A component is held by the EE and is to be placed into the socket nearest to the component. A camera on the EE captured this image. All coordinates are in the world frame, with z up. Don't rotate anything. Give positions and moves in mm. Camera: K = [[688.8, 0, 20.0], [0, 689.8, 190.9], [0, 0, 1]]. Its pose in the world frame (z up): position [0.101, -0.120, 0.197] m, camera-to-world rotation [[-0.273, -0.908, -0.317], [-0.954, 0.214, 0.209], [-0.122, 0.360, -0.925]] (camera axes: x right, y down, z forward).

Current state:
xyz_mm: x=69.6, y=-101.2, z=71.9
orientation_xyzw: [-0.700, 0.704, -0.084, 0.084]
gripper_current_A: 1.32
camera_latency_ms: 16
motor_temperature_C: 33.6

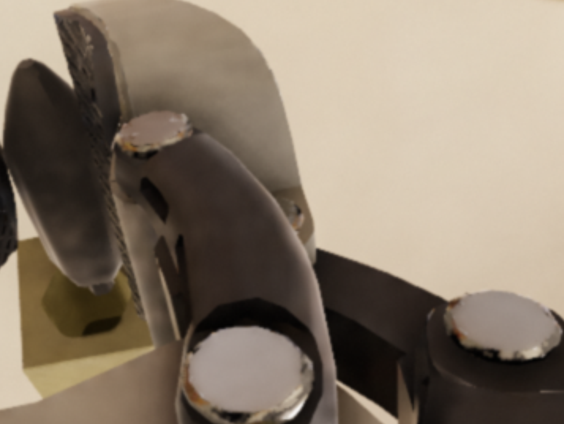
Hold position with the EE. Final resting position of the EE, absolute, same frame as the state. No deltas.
x=69.6, y=-101.2, z=71.9
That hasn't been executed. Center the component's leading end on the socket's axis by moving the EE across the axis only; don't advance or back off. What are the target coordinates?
x=70.4, y=-96.5, z=70.5
